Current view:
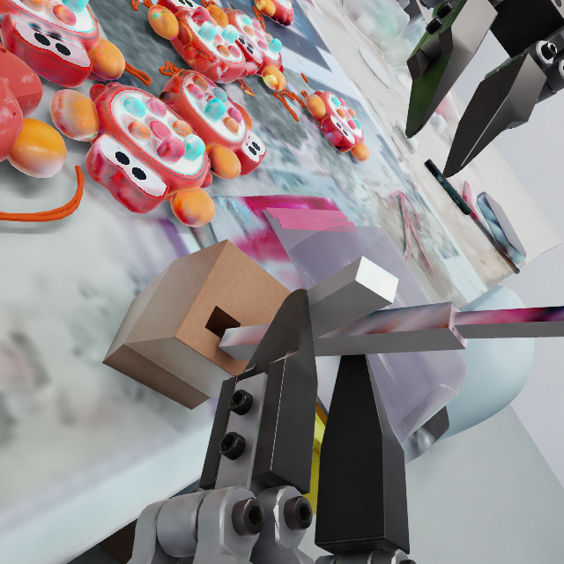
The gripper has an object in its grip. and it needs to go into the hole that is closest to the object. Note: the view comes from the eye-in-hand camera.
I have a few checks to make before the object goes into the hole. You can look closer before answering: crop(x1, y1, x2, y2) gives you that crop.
crop(150, 280, 300, 430)
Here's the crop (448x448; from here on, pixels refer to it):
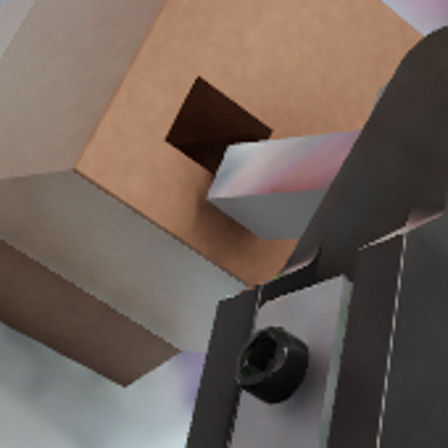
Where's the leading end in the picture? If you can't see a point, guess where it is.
(245, 193)
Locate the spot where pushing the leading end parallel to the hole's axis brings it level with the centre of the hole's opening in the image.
(234, 194)
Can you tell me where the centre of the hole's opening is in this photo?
(220, 135)
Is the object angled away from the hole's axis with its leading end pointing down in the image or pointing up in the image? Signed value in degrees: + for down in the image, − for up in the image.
-1
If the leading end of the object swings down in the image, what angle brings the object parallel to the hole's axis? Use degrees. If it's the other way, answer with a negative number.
1
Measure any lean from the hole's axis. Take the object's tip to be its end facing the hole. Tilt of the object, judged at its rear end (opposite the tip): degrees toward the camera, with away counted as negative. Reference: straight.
-8°
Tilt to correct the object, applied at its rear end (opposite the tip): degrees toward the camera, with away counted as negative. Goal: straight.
8°
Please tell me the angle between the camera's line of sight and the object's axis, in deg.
41
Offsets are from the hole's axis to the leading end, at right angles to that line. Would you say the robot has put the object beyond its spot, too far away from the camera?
Yes
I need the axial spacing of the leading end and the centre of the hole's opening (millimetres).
3
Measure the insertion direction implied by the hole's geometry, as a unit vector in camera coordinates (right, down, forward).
[-0.63, 0.15, 0.76]
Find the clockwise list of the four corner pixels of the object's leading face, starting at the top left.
(228, 145), (283, 187), (262, 240), (205, 198)
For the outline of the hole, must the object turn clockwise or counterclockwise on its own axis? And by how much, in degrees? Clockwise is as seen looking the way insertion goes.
1° clockwise
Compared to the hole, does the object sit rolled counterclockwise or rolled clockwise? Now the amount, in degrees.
1° counterclockwise
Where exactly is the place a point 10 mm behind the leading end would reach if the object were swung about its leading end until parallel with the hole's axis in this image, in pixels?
(288, 189)
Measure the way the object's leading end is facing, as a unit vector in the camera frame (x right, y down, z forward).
[-0.73, 0.13, 0.67]
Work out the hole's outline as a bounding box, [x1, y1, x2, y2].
[163, 74, 273, 195]
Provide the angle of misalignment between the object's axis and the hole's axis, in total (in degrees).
8
